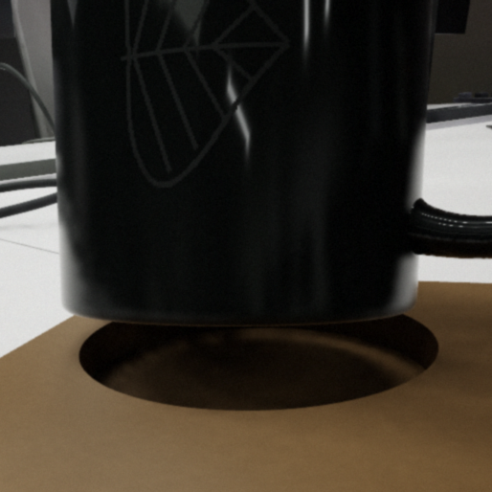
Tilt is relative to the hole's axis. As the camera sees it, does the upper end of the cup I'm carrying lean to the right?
Yes
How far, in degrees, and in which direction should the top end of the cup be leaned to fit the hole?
2° to the left
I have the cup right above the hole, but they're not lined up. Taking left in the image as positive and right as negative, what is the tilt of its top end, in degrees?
-2°
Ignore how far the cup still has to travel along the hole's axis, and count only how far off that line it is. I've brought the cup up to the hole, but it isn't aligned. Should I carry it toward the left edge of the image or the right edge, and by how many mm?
The right edge, 4.1 mm
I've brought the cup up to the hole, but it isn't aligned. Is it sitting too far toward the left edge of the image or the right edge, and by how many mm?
The left edge, 4.1 mm
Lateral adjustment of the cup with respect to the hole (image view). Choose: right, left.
Right
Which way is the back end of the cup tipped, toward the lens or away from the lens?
Away from the lens
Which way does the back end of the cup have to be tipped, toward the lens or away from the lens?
Toward the lens
